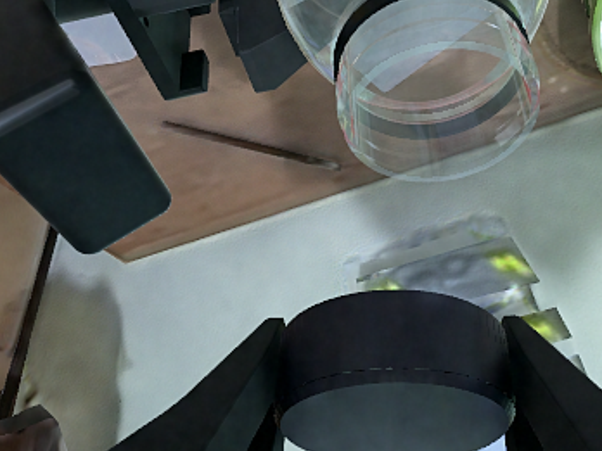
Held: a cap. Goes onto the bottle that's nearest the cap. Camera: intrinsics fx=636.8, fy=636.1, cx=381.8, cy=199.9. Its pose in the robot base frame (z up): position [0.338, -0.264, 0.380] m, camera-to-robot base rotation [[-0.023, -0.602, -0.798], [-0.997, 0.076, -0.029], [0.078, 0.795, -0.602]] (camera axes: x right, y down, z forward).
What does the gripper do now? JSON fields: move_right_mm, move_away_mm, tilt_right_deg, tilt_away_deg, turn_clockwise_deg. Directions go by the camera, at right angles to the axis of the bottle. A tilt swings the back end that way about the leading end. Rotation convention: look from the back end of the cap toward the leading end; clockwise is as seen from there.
{"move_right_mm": 14.0, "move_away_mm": -16.1, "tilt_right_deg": 4, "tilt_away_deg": 2, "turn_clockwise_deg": 0}

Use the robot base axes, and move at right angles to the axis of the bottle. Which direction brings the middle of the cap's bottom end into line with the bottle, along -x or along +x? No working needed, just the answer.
+x

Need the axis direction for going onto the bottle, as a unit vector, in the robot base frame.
[0.00, 0.00, -1.00]

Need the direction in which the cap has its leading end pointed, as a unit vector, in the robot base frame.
[-0.04, -0.07, -1.00]

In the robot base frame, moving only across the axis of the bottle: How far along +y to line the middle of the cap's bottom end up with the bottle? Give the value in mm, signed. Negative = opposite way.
-12.3

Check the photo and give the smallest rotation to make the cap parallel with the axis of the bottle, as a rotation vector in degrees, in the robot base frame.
[4, -2, 0]

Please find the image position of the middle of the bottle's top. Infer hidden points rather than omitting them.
(441, 120)

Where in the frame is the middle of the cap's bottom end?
(392, 347)

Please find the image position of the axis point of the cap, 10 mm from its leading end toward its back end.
(394, 404)

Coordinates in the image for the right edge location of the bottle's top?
(540, 106)

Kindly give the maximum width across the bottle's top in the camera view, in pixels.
199 px

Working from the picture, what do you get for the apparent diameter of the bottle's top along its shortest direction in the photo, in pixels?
136 px

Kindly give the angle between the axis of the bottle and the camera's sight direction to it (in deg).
47°

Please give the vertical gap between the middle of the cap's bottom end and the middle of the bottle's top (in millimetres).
36.2 mm

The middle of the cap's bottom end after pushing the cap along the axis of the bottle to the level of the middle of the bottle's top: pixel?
(377, 183)

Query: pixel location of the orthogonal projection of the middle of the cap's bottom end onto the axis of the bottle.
(473, 293)

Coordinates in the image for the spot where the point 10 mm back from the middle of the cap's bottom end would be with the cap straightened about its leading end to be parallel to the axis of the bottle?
(398, 405)
